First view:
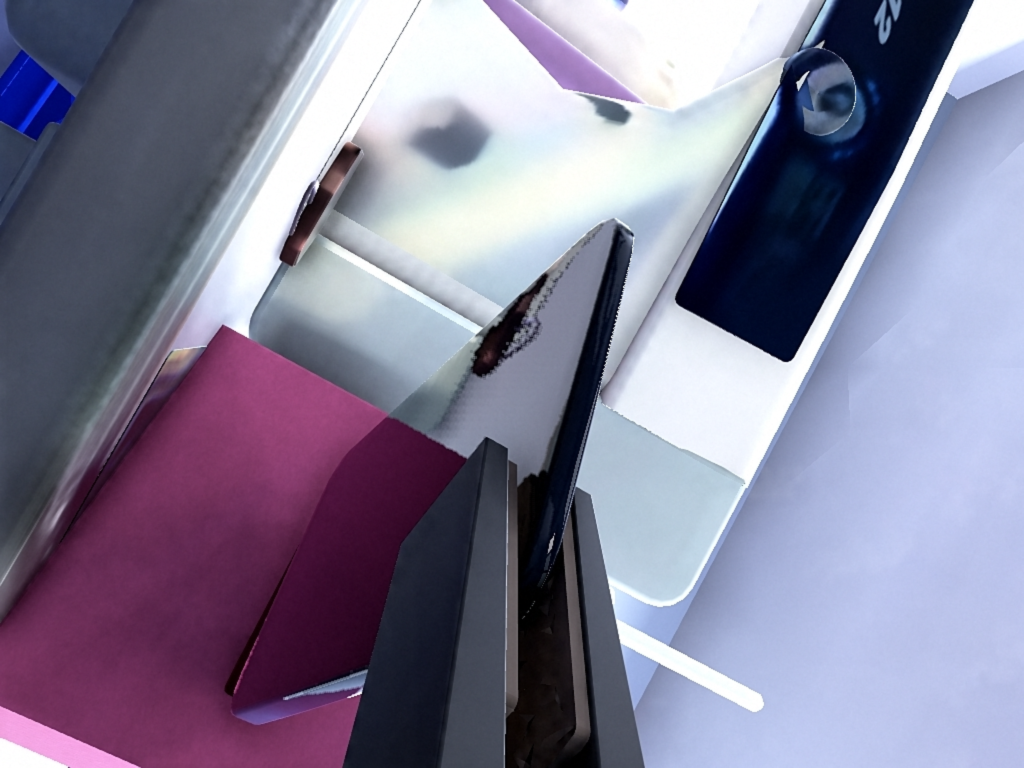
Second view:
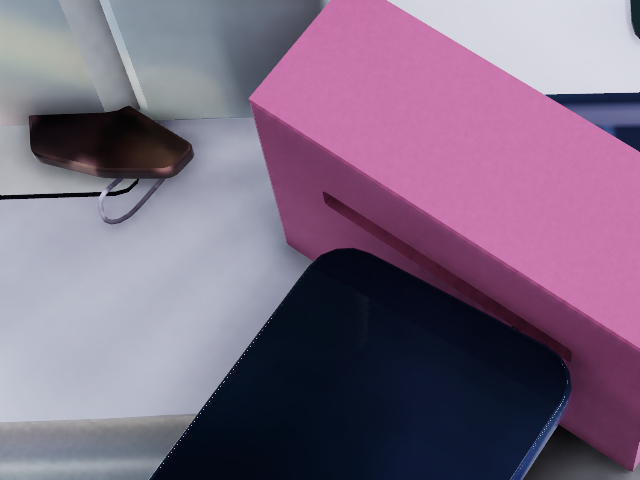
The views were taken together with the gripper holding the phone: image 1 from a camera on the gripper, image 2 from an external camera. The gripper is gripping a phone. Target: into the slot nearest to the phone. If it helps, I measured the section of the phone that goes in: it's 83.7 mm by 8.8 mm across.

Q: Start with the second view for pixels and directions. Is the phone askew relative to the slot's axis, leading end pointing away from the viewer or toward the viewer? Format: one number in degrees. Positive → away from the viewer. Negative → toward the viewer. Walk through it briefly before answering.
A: Leading end at (457, 303)
50 mm back along its center line: (360, 442)
If it were straight, that would be at (351, 443)
The difference has a component of 4.5 px toward the viewer
At about 0.74 px/mm, that's 4.5 / 0.74 = 6.1 mm
Its tail end leans asin(6.1 / 50) = 7° that way, so its leading end points away from the viewer
So: 7
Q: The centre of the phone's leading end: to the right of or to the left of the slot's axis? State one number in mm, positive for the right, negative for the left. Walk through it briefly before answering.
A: Leading end at (457, 303), slot at (444, 274)
Gap along the axis ≈ 4.6 mm
Pushed straight in, it lands at (467, 290)
Its miss has a component of 28.1 px to the right
Scale that way ≈ 3.57 px/mm
Offset = 28.1 / 3.57 = 7.9 mm
So: 7.9
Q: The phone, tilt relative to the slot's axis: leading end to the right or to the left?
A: Left
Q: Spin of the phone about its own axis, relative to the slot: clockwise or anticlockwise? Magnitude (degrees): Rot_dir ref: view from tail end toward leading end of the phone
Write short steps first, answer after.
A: Across its leading end, its midline runs from (354, 248) to (565, 360)
Matched to the slot, that would run from (354, 244) to (565, 364)
So it's rolled about 4° anticlockwise
So: Anticlockwise, 4 deg
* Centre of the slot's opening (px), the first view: (306, 567)
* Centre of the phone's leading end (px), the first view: (296, 583)
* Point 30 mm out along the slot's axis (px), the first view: (332, 531)
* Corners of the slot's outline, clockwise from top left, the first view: (347, 452), (374, 467), (256, 707), (221, 691)
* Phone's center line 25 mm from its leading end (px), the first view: (323, 564)
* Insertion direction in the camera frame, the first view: [-0.43, 0.50, 0.75]
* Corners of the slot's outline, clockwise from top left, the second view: (321, 188), (572, 350), (570, 363), (325, 204)
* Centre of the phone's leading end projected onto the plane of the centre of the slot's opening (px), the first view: (292, 588)
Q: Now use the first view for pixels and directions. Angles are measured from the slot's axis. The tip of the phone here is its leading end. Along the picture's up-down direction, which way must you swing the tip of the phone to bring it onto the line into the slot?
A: Downward
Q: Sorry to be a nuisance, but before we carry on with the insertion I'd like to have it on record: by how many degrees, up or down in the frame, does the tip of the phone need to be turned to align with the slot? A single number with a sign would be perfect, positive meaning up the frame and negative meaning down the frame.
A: -6°
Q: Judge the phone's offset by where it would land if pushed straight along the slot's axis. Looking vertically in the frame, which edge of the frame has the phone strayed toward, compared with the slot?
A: The bottom edge
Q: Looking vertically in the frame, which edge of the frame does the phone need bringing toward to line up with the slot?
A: The top edge
